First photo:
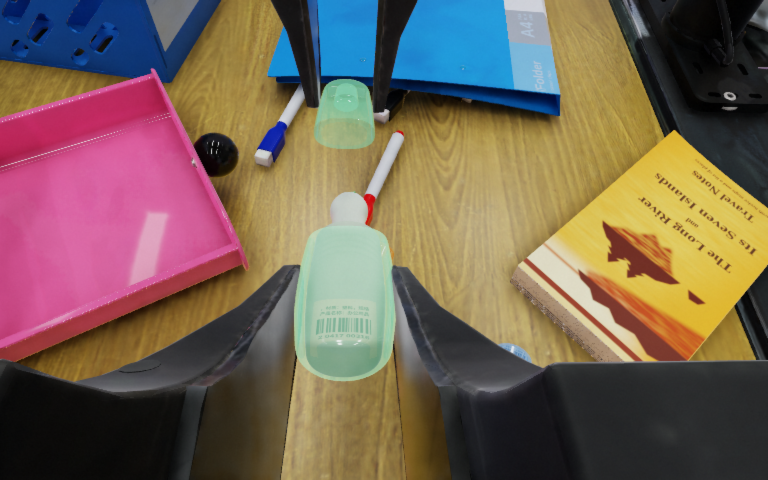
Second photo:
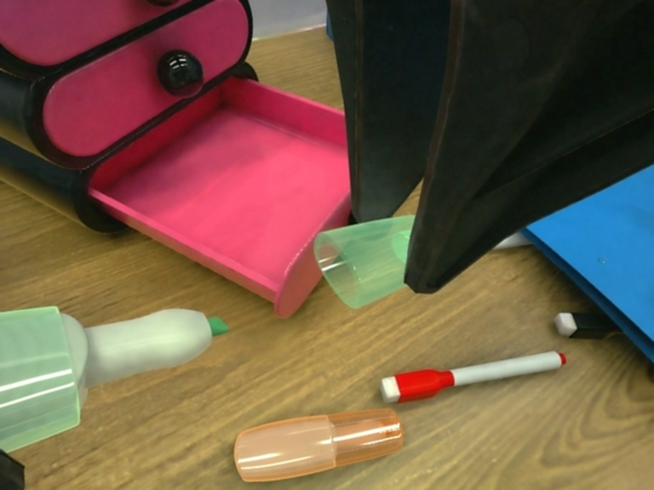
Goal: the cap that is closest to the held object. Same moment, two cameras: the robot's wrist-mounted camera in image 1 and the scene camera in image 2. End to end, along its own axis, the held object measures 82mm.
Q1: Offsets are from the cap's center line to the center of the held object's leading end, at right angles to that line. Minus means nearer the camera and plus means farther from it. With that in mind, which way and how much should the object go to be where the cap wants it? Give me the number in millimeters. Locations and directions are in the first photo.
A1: -3 mm
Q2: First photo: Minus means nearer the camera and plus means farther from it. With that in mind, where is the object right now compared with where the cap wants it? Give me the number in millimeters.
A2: +3 mm
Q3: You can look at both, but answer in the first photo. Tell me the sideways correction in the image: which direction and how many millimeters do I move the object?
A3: Left, 3 mm
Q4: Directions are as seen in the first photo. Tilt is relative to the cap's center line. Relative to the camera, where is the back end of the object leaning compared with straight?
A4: Toward the camera
